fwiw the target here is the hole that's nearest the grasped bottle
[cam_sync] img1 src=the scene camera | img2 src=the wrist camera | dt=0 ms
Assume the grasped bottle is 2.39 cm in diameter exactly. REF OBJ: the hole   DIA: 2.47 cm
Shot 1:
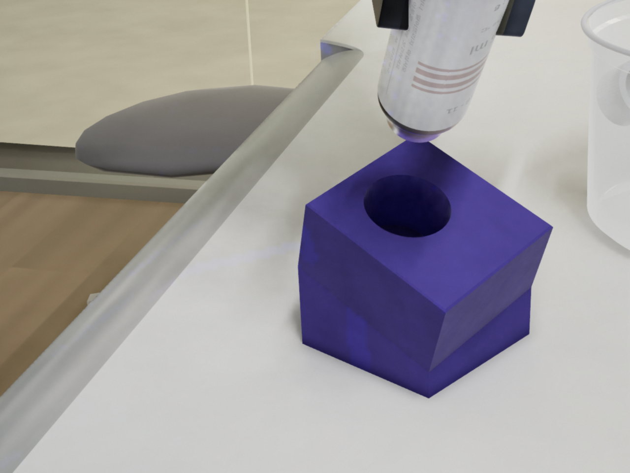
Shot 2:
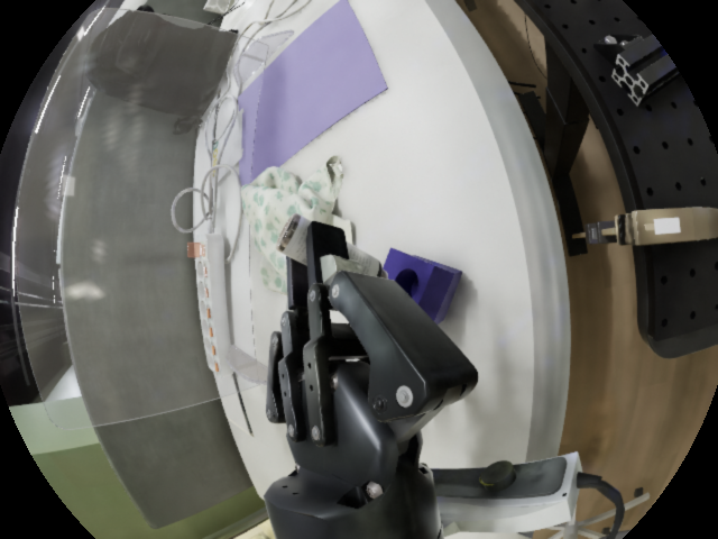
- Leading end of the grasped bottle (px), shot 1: (416, 117)
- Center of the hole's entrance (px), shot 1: (407, 205)
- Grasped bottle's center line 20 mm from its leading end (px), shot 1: (430, 70)
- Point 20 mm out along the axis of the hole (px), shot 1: (419, 151)
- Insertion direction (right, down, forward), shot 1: [-0.10, 0.69, 0.72]
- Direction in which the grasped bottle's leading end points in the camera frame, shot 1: [-0.10, 0.49, 0.87]
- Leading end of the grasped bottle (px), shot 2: (379, 281)
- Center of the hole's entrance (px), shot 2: (405, 284)
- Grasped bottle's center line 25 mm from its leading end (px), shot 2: (349, 265)
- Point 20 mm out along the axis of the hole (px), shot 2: (386, 279)
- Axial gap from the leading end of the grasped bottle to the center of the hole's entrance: 28.3 mm
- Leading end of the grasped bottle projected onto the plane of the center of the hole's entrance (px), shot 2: (408, 288)
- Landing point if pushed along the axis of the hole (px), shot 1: (399, 194)
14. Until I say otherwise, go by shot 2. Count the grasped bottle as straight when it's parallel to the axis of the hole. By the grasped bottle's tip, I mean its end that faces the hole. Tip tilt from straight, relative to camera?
8.4° toward the camera.
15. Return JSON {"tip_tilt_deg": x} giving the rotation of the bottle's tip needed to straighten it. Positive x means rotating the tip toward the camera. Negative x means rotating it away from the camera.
{"tip_tilt_deg": -8.4}
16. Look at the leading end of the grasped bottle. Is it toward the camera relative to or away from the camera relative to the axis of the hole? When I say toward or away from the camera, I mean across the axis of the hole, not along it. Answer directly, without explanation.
Toward
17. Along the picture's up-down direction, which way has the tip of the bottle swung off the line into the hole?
Downward
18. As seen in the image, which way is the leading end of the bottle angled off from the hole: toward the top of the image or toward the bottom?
bottom
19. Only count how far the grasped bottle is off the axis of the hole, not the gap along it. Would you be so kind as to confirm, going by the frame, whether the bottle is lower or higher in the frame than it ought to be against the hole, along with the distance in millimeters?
Lower, 2.3 mm
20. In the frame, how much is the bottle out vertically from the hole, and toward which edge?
2.3 mm, toward the bottom edge
